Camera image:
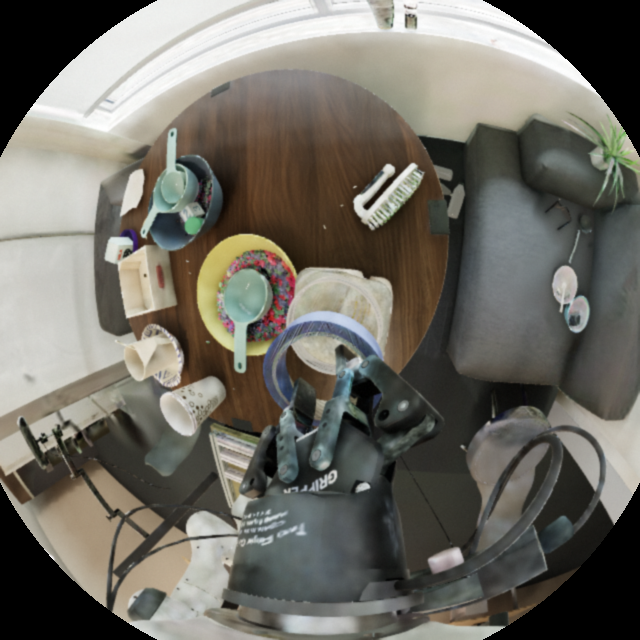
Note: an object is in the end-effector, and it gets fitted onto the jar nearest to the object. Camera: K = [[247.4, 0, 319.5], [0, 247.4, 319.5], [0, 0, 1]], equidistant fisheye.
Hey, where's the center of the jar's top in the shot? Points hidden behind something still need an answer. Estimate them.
(331, 329)

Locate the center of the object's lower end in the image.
(326, 365)

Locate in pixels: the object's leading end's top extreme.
(326, 311)

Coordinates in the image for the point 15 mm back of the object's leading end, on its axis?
(323, 374)

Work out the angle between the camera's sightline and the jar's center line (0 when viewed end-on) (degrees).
19

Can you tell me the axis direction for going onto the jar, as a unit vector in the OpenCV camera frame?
[0.28, -0.20, 0.94]

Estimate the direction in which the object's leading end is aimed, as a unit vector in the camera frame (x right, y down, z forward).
[0.19, -0.30, 0.94]

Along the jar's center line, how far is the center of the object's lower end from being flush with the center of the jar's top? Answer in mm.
Can't tell exactly at this size: roughly 3 to 25 mm. A closer look would settle it.

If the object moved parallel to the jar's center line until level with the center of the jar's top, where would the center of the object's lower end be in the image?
(330, 360)

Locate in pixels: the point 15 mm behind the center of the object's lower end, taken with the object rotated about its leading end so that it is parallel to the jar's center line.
(321, 372)

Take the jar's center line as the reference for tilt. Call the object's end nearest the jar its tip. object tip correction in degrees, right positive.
5

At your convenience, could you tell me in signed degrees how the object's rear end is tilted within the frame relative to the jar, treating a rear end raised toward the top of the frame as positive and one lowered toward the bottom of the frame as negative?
-6°

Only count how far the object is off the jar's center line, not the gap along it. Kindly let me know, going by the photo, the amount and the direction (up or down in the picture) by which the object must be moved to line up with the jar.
Up, 29.7 mm

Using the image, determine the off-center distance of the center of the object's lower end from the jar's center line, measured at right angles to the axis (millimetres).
29.7
